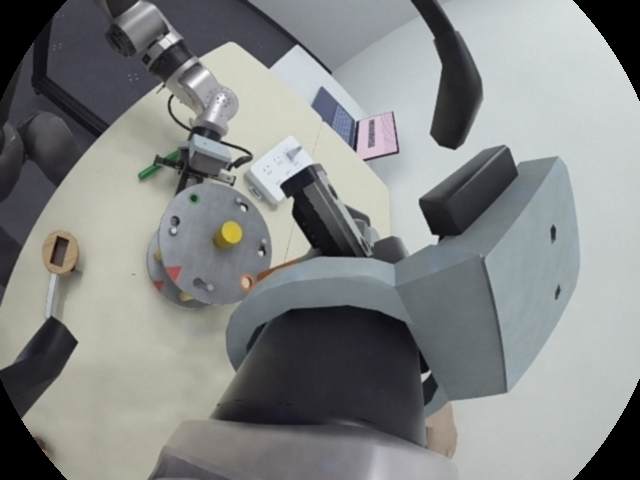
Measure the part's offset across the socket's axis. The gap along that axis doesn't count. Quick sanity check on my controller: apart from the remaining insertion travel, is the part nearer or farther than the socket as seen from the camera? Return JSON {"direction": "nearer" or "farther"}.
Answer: {"direction": "farther"}
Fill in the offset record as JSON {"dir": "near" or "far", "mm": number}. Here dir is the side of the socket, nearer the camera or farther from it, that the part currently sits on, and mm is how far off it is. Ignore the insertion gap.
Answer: {"dir": "far", "mm": 4.4}
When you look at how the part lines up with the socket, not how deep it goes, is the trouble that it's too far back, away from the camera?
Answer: Yes
